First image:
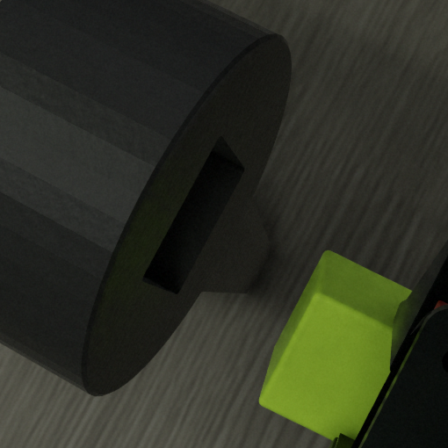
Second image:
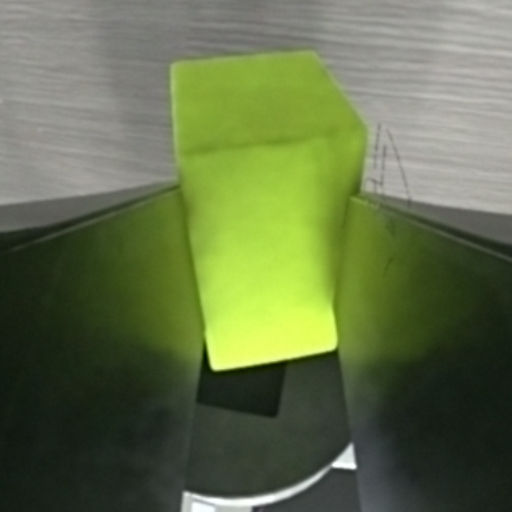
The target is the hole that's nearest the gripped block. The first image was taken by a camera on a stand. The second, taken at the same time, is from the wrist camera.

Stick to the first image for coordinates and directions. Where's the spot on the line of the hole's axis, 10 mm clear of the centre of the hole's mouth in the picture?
[243, 244]
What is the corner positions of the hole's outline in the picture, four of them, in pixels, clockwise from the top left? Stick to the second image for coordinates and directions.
[189, 288], [296, 307], [277, 418], [157, 393]
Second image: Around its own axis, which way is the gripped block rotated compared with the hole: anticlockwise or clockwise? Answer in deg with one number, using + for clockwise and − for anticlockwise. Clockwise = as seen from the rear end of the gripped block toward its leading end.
-21.9
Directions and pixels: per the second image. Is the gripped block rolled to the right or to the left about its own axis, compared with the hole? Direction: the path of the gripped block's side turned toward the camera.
right
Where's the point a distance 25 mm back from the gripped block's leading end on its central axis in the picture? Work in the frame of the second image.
[260, 223]
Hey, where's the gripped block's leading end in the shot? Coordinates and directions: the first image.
[292, 322]
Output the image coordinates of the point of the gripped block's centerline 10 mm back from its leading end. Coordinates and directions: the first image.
[340, 346]
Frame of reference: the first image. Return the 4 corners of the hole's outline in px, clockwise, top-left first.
[220, 134], [245, 169], [177, 294], [140, 280]
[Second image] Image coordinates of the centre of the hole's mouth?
[229, 350]
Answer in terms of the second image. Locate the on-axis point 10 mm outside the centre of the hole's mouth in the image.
[226, 336]
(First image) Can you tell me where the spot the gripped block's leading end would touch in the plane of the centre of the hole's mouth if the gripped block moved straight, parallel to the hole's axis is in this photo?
[177, 260]
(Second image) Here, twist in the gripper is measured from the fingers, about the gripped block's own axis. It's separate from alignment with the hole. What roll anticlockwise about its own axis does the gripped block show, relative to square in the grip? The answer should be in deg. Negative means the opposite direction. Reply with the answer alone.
+11.8
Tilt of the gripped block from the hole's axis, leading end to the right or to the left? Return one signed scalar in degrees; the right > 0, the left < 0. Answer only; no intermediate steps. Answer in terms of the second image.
-1.3
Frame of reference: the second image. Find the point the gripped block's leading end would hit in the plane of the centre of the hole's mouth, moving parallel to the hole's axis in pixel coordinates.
[264, 351]
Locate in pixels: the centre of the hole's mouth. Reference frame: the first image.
[197, 220]
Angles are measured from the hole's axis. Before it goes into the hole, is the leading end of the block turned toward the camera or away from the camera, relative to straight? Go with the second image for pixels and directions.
toward
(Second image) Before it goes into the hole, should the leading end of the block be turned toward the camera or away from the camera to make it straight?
away
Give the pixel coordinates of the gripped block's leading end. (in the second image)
[262, 310]
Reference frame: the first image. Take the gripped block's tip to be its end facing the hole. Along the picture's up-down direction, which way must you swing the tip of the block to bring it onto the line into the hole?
Upward
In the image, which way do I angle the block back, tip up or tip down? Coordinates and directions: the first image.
Tip up
